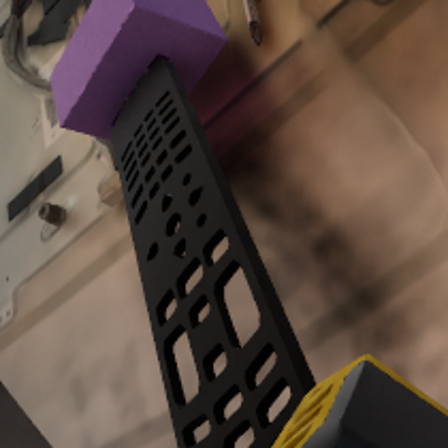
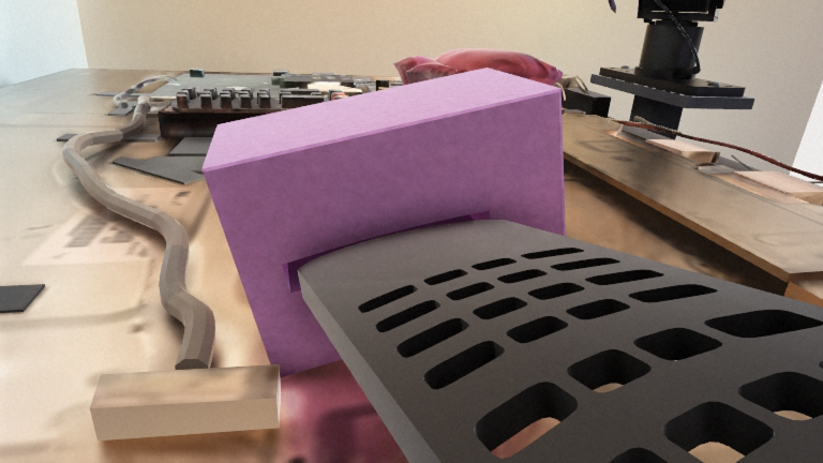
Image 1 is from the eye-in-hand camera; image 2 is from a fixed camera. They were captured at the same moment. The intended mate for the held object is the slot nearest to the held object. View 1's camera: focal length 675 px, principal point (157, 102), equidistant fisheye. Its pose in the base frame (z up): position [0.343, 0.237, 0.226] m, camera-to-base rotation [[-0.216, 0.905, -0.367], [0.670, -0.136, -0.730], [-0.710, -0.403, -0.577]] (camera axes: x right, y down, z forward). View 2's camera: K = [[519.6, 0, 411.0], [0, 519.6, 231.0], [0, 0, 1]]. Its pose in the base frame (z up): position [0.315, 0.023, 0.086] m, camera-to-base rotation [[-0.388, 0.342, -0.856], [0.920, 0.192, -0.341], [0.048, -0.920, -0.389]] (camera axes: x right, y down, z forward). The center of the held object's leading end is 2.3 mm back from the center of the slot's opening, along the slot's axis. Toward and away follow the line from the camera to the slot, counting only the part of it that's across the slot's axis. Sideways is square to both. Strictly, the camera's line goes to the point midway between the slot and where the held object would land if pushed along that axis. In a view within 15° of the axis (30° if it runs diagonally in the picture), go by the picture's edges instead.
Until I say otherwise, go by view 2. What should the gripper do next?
Swing the held object's back end 12 deg left and 8 deg away from the camera, pivoting on its leading end. Twist it 5 deg counterclockwise, as seen from its back end. Move the held object 1.3 mm left and 0.8 mm away from the camera. Then push it straight in.
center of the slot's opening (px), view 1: (138, 92)
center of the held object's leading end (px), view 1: (139, 93)
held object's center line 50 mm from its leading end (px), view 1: (154, 141)
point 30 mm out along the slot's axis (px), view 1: (152, 131)
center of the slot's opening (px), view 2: (391, 249)
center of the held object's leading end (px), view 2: (397, 248)
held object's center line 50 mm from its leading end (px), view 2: (518, 315)
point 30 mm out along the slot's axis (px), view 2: (427, 316)
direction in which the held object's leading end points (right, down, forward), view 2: [-0.38, -0.17, 0.91]
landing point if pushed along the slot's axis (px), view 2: (395, 244)
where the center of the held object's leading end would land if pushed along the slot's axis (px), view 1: (138, 90)
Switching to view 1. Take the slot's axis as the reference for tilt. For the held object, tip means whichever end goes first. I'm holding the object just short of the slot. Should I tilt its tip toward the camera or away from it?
Toward the camera.
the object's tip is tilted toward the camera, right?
no
